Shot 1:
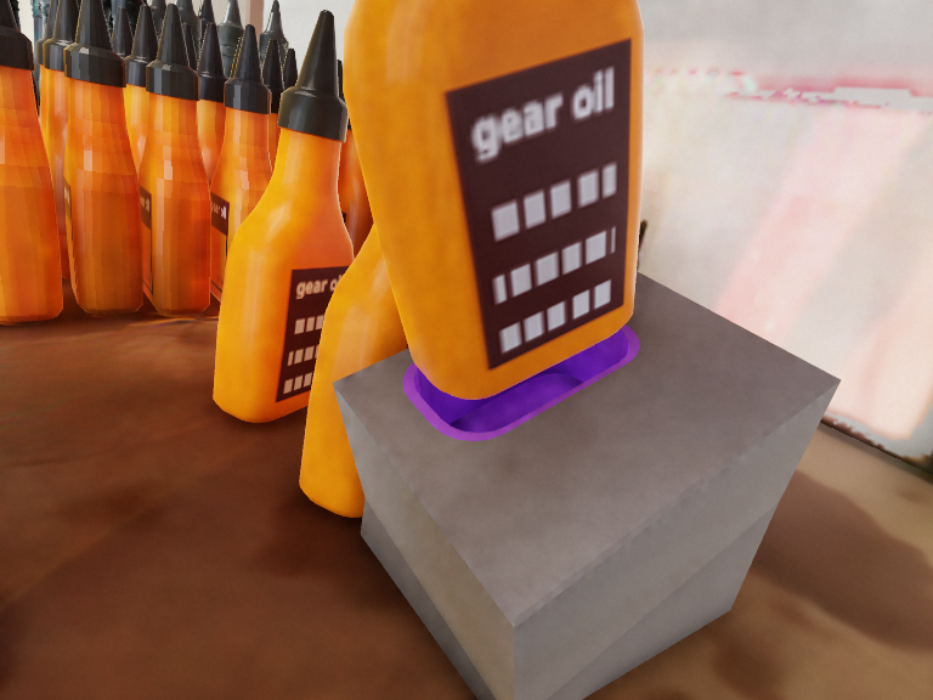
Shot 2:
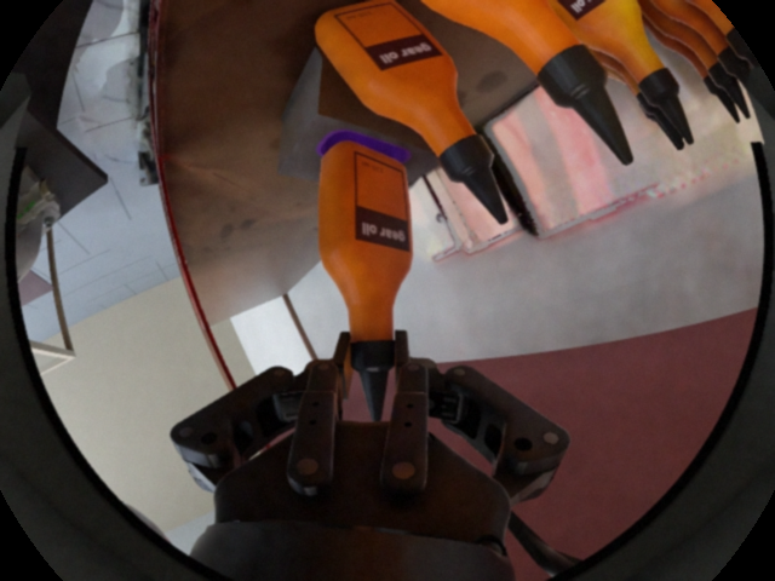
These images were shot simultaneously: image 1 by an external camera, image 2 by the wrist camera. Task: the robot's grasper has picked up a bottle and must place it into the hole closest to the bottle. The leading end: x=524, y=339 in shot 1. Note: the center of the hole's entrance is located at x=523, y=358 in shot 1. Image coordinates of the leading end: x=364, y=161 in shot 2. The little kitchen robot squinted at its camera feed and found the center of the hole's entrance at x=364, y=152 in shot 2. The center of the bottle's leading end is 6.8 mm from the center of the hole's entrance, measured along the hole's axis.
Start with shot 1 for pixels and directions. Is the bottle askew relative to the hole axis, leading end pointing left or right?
Right
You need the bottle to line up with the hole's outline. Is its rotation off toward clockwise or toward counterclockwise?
It's off toward clockwise.
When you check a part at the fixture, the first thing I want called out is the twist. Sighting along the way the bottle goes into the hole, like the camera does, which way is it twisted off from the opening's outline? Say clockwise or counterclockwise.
clockwise
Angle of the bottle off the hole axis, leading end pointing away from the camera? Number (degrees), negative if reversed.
-1.5
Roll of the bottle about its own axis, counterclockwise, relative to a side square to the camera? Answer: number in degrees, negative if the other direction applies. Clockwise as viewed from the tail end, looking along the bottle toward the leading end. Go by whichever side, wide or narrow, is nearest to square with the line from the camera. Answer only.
30.9
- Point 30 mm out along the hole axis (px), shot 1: x=525, y=260
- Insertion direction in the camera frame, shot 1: [0.05, 0.77, 0.64]
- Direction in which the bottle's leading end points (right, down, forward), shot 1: [0.14, 0.78, 0.60]
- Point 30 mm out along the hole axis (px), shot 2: x=366, y=191
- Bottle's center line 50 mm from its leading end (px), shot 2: x=367, y=228
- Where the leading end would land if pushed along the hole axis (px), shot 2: x=364, y=152
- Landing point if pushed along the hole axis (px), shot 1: x=524, y=359
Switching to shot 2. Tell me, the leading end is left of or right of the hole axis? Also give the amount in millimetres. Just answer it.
0 mm
